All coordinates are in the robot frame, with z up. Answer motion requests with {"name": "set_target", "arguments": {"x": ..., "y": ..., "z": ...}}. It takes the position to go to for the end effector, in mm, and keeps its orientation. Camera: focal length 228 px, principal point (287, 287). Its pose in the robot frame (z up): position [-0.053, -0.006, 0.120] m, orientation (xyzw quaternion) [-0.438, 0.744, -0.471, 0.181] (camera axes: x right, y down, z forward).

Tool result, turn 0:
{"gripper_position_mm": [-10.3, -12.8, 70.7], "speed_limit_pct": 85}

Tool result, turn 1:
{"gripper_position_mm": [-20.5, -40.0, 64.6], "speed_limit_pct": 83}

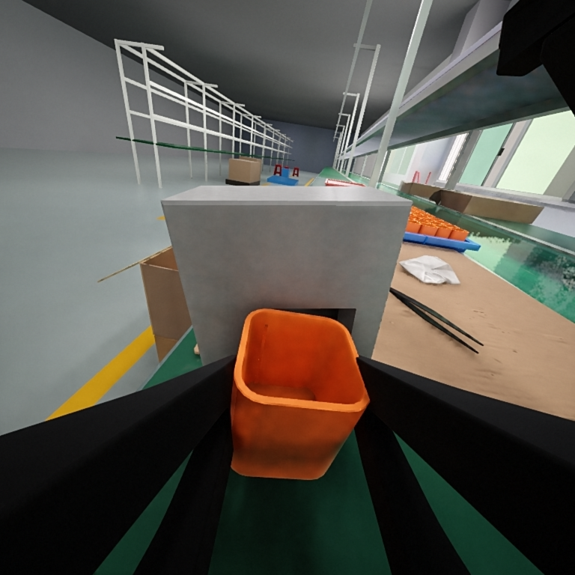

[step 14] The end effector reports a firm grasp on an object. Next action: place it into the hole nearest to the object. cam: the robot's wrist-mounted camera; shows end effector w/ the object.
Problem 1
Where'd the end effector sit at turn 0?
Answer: [-10.3, -12.8, 70.7]

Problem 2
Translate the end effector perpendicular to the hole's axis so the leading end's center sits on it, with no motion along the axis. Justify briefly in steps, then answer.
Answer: Now at [-20.5, -40.0, 64.6]
Move by [-3.5, -5.5, -0.3]
x: -20.5 - 3.5 = -24.0
y: -40.0 - 5.5 = -45.5
z: 64.6 - 0.3 = 64.3
Answer: {"name": "set_target", "arguments": {"x": -24.0, "y": -45.5, "z": 64.3}}
